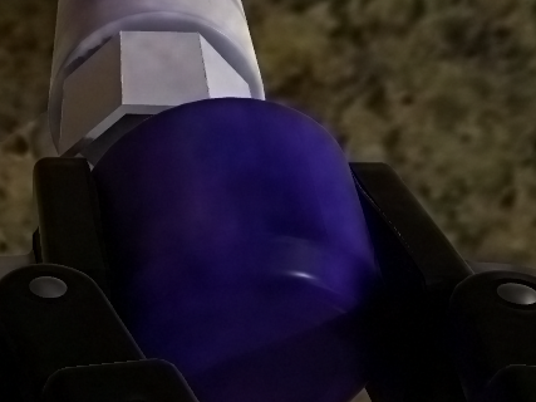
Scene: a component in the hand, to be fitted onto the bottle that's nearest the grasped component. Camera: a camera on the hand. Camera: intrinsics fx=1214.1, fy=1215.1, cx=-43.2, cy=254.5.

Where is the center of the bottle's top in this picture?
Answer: (159, 198)
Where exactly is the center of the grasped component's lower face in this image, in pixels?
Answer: (212, 197)
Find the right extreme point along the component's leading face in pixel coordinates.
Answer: (347, 176)
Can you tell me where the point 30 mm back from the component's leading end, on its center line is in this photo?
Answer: (247, 365)
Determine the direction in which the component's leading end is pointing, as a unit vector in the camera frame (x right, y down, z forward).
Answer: [0.01, -0.71, 0.71]
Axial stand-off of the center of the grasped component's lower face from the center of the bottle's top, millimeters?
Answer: 7 mm
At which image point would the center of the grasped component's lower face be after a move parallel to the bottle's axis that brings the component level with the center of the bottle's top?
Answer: (208, 173)
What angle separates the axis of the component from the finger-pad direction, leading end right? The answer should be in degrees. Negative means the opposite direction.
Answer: -1
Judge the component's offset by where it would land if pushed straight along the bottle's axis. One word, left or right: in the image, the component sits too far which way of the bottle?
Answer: right
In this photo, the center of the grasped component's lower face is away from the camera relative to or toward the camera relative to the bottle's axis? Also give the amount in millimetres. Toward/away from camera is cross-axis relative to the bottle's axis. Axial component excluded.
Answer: toward, 3 mm
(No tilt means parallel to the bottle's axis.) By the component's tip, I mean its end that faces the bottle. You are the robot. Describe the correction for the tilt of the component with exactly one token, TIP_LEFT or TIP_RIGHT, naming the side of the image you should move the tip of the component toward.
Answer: TIP_RIGHT
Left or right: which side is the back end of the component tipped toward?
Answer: Right
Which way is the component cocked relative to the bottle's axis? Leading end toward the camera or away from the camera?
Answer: toward
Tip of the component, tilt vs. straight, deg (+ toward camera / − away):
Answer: 14°
